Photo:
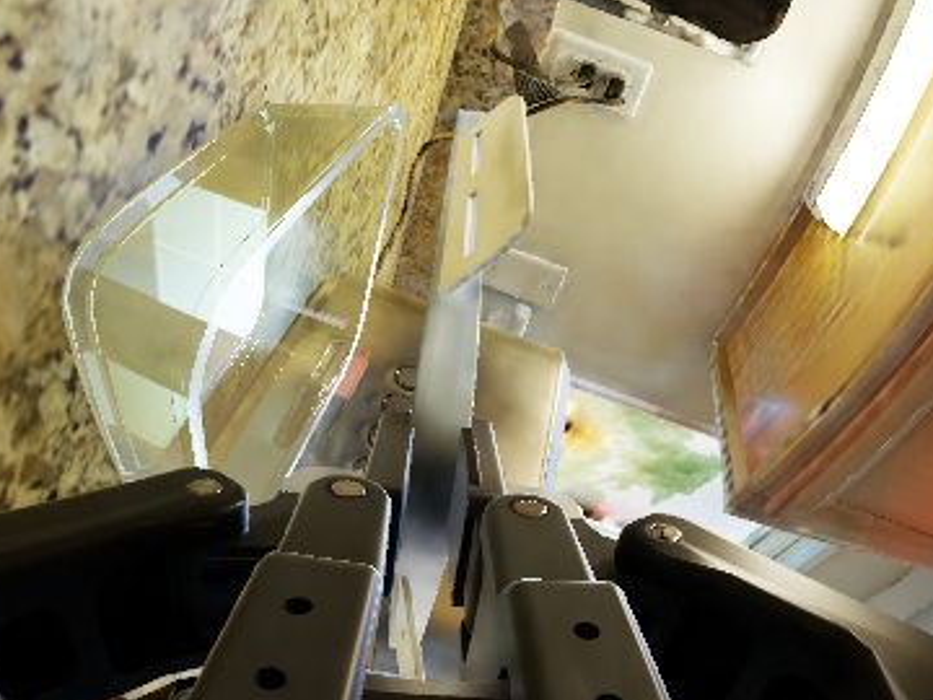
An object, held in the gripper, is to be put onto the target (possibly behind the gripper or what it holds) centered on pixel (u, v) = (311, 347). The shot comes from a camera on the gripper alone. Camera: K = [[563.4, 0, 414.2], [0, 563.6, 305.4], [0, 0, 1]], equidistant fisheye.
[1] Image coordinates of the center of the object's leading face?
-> [424, 389]
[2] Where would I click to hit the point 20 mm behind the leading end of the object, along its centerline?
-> [475, 395]
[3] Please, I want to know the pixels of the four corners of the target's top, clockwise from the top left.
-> [416, 84], [358, 348], [226, 596], [171, 343]
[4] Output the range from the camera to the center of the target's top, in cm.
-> 22.3 cm
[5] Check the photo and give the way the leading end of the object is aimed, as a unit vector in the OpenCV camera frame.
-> [-0.99, -0.12, 0.05]
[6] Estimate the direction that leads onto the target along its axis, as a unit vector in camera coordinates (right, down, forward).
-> [-0.93, -0.35, 0.08]
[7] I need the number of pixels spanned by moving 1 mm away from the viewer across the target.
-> 0.6
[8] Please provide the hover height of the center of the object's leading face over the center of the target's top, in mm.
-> 46.8 mm
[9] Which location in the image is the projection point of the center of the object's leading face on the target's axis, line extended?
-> [423, 391]
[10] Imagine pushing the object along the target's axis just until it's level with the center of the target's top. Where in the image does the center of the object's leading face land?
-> [312, 346]
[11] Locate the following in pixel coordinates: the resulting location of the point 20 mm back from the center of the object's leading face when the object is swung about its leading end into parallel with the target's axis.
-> [472, 407]
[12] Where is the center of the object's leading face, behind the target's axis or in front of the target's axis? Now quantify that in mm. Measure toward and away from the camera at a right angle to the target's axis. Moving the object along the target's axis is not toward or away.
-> Can't tell exactly from this view: somewhere between 16.0 mm in front and 3.0 mm behind. I'd look again from closer, or from another side.
